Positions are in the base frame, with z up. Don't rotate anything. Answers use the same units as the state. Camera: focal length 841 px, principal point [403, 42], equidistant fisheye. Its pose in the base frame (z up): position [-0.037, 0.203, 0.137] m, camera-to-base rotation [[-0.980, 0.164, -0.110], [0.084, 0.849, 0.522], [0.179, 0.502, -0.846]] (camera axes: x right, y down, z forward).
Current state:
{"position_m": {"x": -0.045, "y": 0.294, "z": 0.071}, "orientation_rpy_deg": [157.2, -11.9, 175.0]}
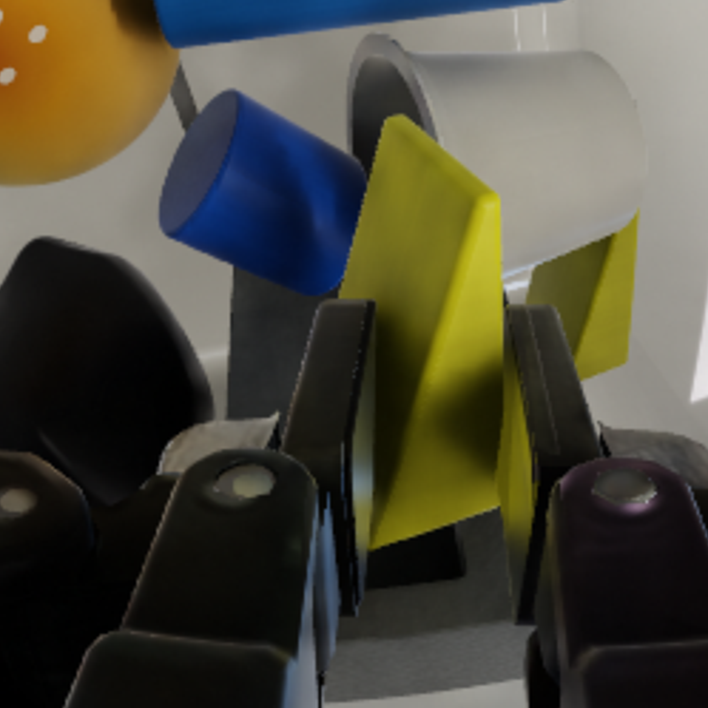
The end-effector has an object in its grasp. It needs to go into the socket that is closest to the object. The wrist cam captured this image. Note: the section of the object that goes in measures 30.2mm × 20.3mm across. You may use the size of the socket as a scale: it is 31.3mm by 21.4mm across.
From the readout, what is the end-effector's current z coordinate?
0.071

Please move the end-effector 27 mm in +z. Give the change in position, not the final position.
{"x": 0.000, "y": 0.000, "z": 0.027}
